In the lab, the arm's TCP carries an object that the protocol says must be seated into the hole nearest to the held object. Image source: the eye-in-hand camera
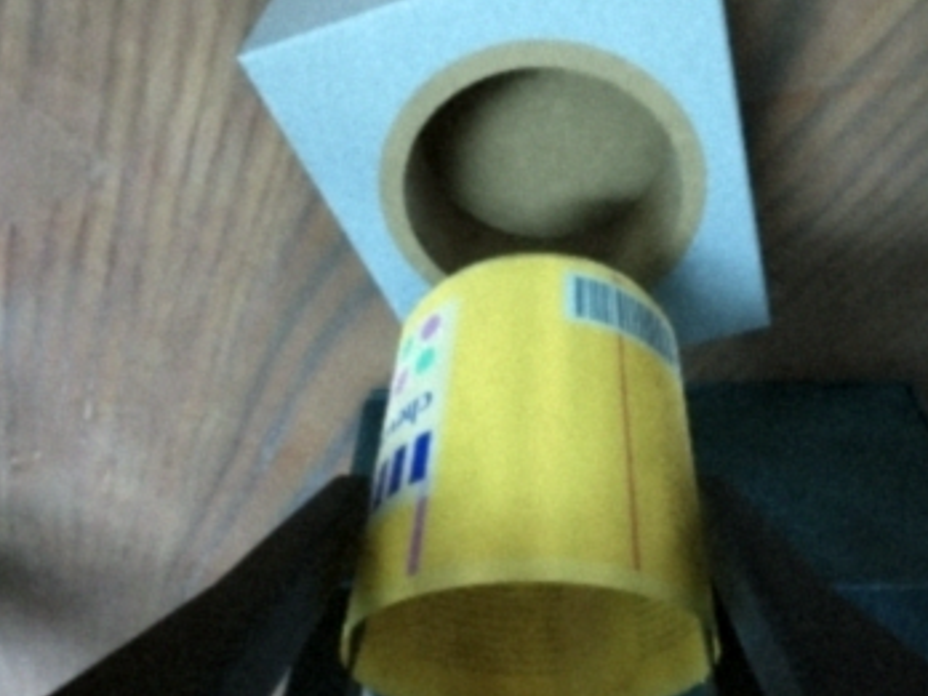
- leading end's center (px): (539,344)
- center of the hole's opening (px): (544,204)
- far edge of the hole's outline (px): (543,312)
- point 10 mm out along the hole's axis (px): (544,234)
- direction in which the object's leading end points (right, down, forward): [-0.02, -0.80, 0.61]
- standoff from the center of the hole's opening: 20.3 mm
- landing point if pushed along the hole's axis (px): (540,279)

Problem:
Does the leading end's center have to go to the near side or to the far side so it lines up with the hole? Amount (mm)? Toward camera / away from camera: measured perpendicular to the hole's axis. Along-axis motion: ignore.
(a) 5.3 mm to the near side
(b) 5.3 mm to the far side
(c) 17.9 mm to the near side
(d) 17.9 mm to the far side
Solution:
c

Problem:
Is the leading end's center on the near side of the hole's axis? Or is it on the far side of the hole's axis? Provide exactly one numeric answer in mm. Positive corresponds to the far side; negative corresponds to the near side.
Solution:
17.9

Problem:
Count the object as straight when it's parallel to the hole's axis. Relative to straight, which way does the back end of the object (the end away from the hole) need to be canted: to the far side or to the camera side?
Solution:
Camera side

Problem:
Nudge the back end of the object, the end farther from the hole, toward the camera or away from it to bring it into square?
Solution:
Toward the camera
